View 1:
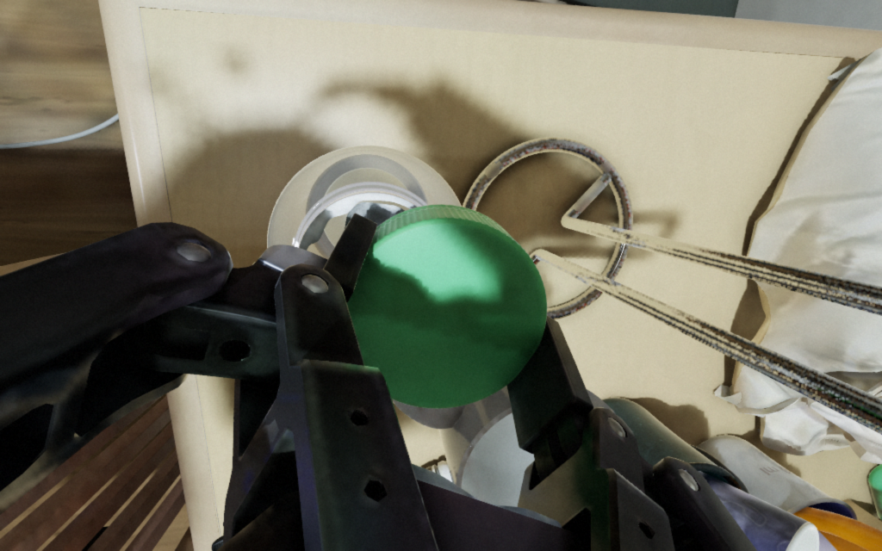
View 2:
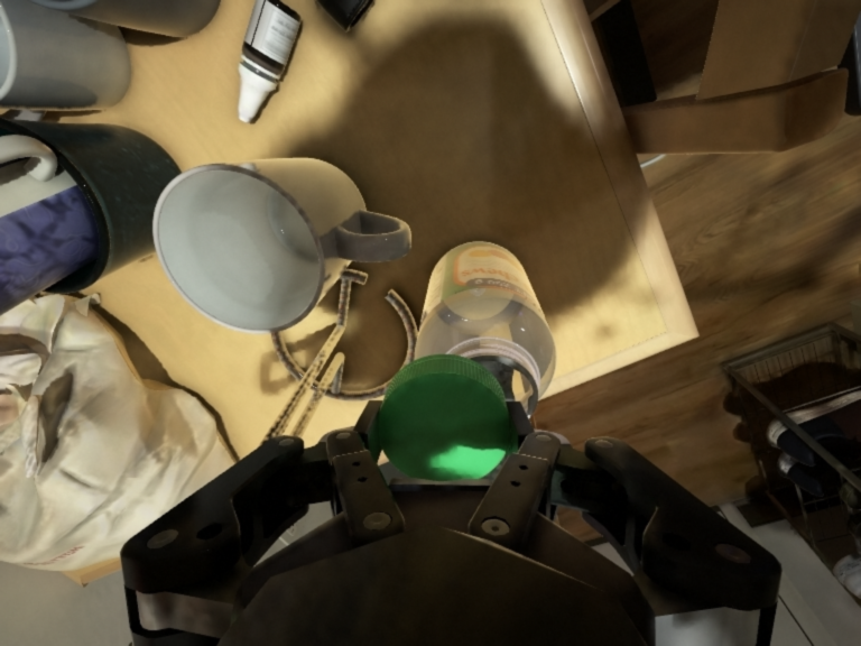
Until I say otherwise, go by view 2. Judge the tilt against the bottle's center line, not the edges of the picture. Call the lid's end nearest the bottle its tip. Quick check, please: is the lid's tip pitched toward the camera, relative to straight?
No

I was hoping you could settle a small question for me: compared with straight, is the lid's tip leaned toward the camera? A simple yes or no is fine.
No

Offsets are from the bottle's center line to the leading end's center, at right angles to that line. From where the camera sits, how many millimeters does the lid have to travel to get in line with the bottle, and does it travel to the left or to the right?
20.9 mm, to the right

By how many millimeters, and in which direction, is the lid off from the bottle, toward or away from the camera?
2.4 mm away from the camera
